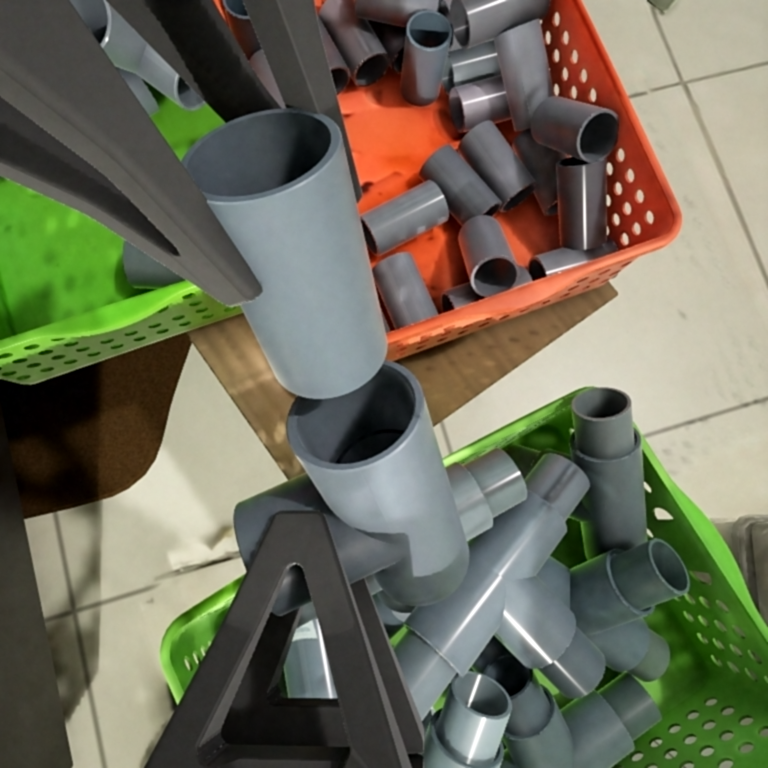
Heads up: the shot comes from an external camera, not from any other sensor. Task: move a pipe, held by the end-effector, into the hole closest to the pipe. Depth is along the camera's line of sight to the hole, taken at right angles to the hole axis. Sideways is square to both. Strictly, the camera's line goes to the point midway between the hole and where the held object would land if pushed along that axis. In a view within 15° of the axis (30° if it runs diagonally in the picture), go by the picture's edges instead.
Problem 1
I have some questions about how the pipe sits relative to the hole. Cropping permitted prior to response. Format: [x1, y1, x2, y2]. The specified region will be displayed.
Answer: [160, 100, 600, 540]
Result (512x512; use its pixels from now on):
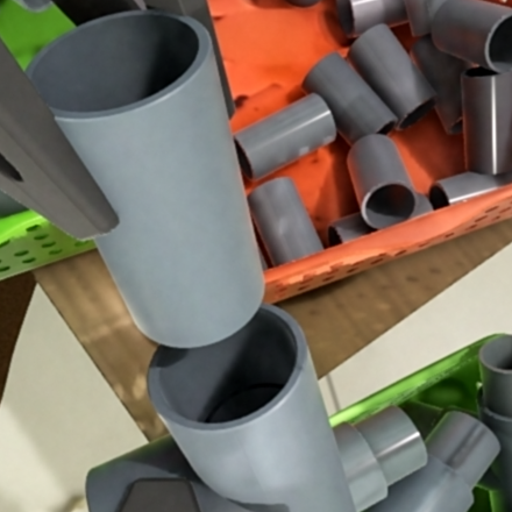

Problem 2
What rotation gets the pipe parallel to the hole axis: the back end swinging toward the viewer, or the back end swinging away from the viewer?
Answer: away

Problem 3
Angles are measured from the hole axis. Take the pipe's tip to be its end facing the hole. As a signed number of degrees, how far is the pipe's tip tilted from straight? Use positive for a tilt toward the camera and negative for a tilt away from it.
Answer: -6°

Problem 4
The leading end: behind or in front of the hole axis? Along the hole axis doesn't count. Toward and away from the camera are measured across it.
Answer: behind

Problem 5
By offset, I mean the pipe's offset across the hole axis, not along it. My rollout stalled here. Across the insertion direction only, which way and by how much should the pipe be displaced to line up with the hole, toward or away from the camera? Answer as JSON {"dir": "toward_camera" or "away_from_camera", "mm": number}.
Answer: {"dir": "toward_camera", "mm": 10.6}
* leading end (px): (197, 292)
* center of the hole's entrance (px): (224, 360)
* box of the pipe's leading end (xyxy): [131, 243, 264, 348]
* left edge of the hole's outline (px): (158, 391)
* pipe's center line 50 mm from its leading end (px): (127, 95)
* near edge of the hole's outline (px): (249, 413)
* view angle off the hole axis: 42 degrees
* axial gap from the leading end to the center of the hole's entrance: 12.8 mm
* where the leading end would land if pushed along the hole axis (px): (213, 329)
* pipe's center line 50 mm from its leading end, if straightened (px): (105, 89)
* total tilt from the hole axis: 6 degrees
